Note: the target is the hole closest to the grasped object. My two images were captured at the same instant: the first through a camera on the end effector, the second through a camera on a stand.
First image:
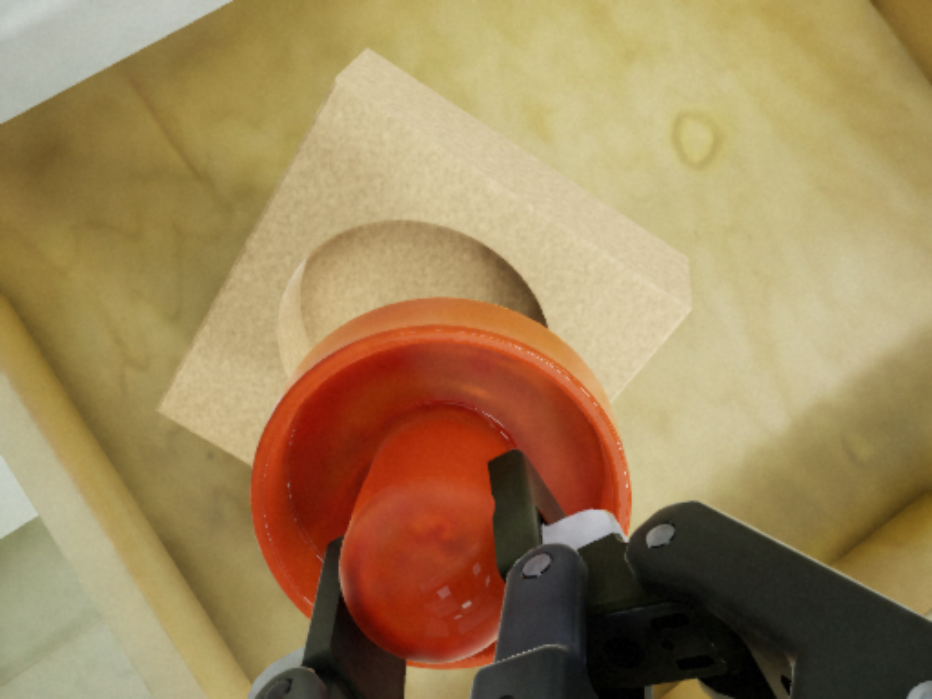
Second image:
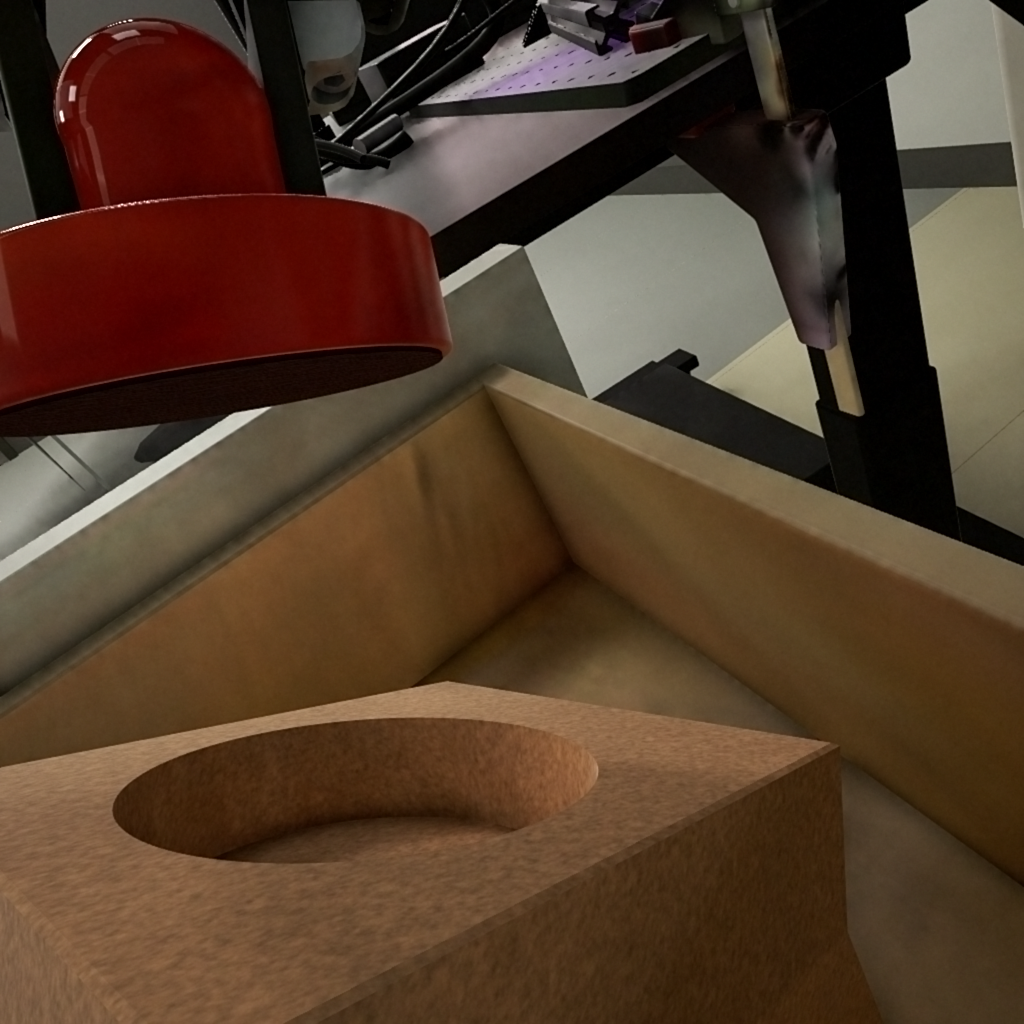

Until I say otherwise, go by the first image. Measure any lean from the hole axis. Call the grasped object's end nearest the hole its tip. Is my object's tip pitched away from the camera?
Yes.
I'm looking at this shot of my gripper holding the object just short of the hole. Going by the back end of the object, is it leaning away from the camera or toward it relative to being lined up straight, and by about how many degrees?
Toward the camera, 12°
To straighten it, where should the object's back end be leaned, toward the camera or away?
It should be leaned away from the camera.
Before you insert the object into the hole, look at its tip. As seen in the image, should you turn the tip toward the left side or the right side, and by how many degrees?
The right side, 4 degrees
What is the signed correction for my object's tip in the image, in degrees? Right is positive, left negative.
4°
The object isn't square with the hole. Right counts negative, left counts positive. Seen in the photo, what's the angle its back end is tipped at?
-4°
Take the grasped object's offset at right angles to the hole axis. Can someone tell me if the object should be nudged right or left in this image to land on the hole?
It should be nudged left.
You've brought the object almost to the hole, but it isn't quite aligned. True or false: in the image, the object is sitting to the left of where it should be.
False
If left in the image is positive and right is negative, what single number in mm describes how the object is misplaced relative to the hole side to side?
-16.4 mm
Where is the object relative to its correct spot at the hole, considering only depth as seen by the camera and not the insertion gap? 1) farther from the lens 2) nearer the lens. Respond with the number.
2
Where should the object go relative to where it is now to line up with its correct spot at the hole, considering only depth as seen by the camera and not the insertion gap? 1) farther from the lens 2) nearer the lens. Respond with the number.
1
